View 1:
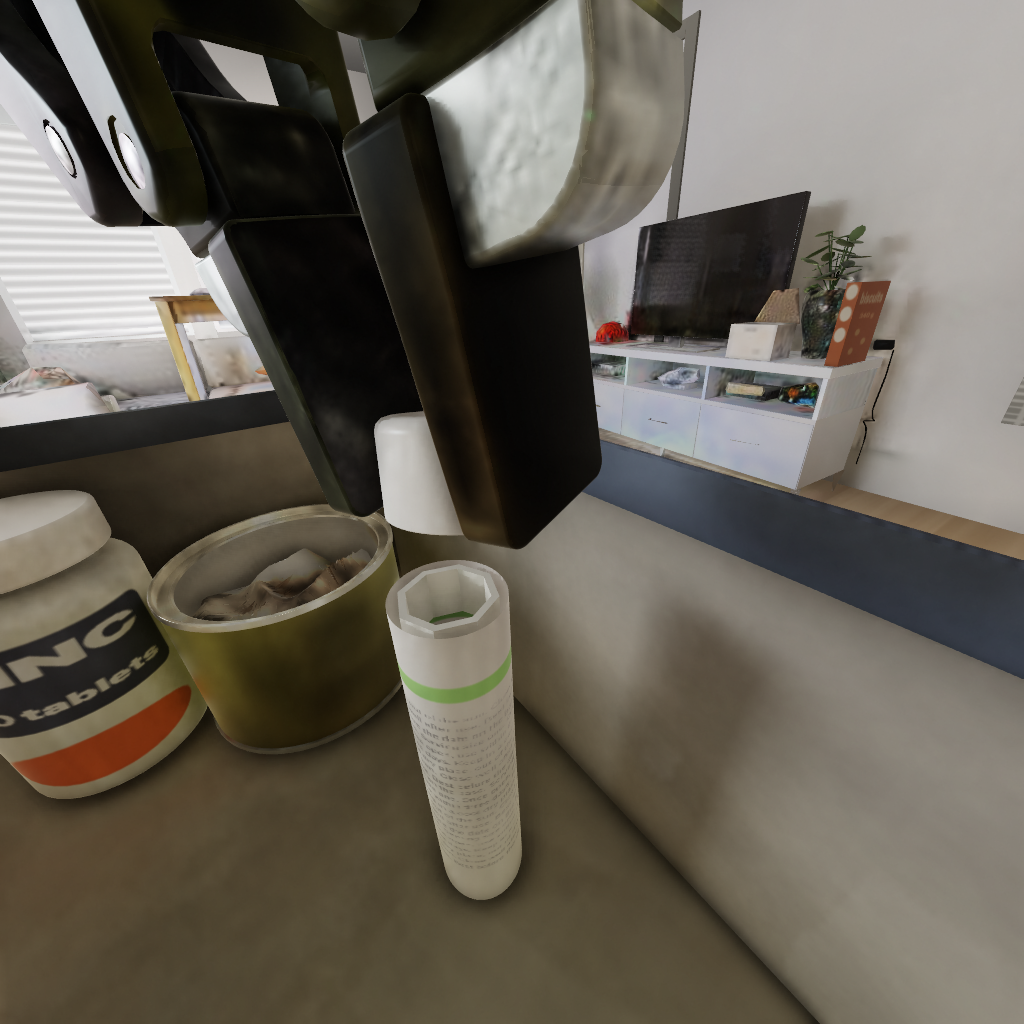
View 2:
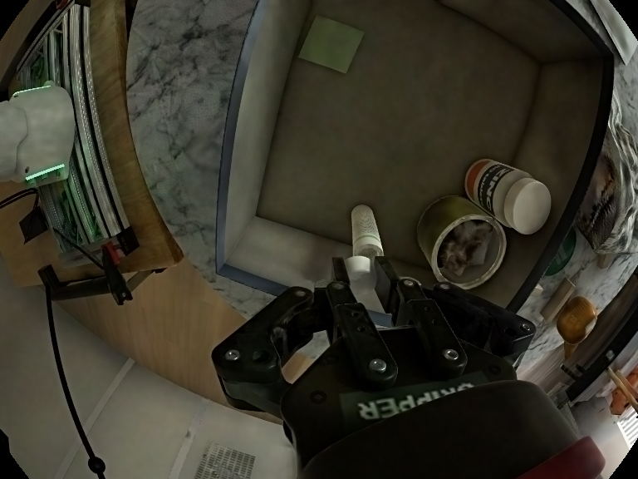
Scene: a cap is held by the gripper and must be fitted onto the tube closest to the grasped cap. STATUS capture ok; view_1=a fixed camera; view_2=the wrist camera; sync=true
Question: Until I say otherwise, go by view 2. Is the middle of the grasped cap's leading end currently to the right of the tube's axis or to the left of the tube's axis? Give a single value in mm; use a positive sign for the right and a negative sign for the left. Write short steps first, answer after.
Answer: Leading end at [356, 269], tube at [368, 257]
Gap along the axis ≈ 21.7 mm
Pushed straight on, it lands at [355, 254]
Its miss has a component of 12.2 px to the left
Scale that way ≈ 1.32 px/mm
Offset = 12.2 / 1.32 = 9.2 mm
=> -9.2
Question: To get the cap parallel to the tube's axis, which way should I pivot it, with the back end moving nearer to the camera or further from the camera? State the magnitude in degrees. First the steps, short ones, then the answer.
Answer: If it were straight, the cap would be seen about 32° from end-on
It's seen about 42° from end-on
Its back end leans 42 - 32 = 10° further from the camera, so its leading end points nearer to the camera
=> Nearer, 10°
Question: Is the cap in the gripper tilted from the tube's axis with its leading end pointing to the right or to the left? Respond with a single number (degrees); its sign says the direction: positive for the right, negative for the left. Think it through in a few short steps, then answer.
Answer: Leading end at [356, 269]
10 mm back along its center line: [358, 279]
If it were straight, that would be at [357, 277]
The difference has a component of 1.2 px to the right
At about 1.54 px/mm, that's 1.2 / 1.54 = 0.8 mm
Its back end leans asin(0.8 / 10) = 5° that way, so its leading end points to the left
=> -5
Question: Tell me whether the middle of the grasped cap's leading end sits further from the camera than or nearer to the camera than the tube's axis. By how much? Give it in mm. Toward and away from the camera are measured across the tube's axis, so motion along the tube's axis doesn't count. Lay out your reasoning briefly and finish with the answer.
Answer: View 2: leading end at [356, 269], tube at [368, 257]
View 1: leading end at [468, 508], tube at [447, 594]
Let g be the gap along the axis, d the offset away from view 2's camera, and s the offset to the right in view 2
s ≈ -9.2 mm
In view 2 it looks 6.9 mm out along the axis: 0.49 g + 0.87 d + 0.04 s = 6.9
In view 1 it looks 11.9 mm out along the axis: 0.79 g + 0.47 d + 0.38 s = 11.9
Solving: g = 21.8 mm, d = -3.9 mm
=> Nearer, 3.9 mm
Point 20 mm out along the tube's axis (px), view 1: [433, 498]
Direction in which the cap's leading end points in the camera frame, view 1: [0.04, 0.96, 0.28]
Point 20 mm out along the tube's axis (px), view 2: [370, 271]
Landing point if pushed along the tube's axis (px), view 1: [479, 620]
